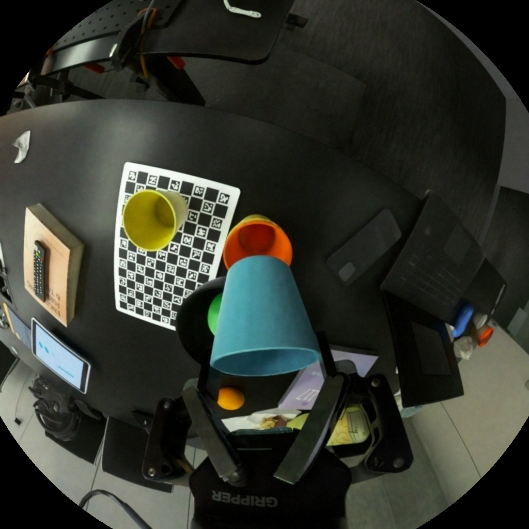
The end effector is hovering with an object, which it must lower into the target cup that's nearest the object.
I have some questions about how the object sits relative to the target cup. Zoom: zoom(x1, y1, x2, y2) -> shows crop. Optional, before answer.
zoom(150, 200, 400, 450)
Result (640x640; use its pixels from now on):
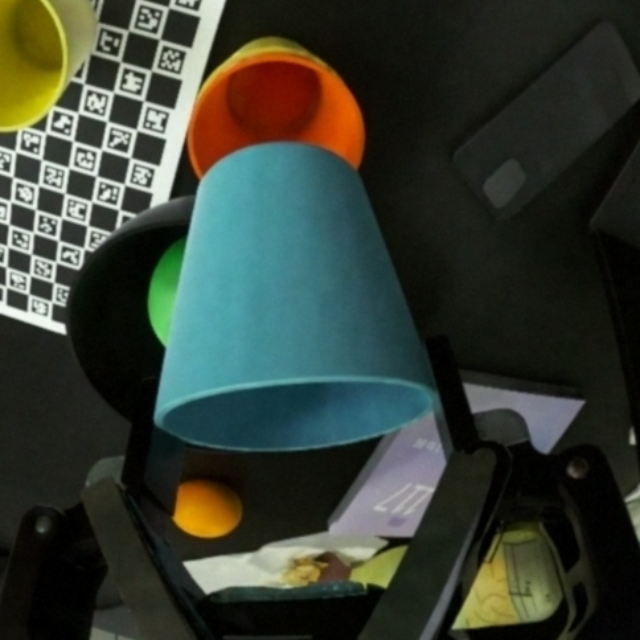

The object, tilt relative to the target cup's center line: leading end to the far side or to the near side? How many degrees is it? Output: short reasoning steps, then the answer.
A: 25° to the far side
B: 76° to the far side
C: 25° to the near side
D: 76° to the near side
If it were straight, the object would be seen about 27° from end-on
It's seen about 52° from end-on
Its rear end leans 52 - 27 = 25° to the far side, so its leading end points to the near side
Final answer: C

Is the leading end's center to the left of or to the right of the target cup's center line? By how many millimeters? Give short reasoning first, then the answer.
Leading end at x=280, y=195, target cup at x=276, y=142
Gap along the axis ≈ 50.3 mm
Pushed straight in, it lands at x=276, y=142
Its miss has a component of 0.4 px right
Scale that way ≈ 2.29 px/mm
Offset = 0.4 / 2.29 = 0.2 mm
Final answer: 0.2 mm right
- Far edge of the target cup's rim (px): x=280, y=215
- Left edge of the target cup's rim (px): x=193, y=147
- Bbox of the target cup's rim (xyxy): [194, 61, 358, 215]
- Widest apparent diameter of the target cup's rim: 165 px
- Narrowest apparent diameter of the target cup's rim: 153 px
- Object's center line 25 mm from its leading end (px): x=284, y=256
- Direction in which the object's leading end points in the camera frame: [-0.07, -0.75, 0.66]
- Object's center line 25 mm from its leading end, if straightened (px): x=282, y=232
